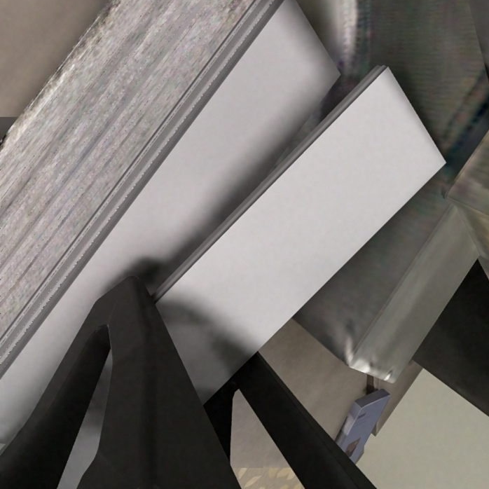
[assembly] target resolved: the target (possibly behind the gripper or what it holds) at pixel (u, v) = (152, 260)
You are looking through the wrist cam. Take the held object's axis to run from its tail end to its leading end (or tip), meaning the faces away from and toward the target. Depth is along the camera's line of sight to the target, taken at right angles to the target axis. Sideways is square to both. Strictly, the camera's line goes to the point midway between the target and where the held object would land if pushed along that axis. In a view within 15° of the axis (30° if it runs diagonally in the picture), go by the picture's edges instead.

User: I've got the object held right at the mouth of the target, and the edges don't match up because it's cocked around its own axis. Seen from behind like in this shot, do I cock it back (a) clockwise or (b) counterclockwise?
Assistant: b
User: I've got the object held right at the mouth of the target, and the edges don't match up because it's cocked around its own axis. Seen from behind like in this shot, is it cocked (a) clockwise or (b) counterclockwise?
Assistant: a
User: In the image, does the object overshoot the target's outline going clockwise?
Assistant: Yes.
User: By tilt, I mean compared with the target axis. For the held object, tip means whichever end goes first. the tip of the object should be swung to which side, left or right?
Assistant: left
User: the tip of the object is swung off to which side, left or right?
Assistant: right
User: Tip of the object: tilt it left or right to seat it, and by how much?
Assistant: Left by 12°
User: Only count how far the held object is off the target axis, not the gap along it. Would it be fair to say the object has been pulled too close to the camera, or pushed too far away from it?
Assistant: pushed
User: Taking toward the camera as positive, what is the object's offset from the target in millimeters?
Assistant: -3 mm
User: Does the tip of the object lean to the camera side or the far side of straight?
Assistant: It leans to the far side, by 11°.
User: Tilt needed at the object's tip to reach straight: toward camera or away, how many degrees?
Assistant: Toward, 11°
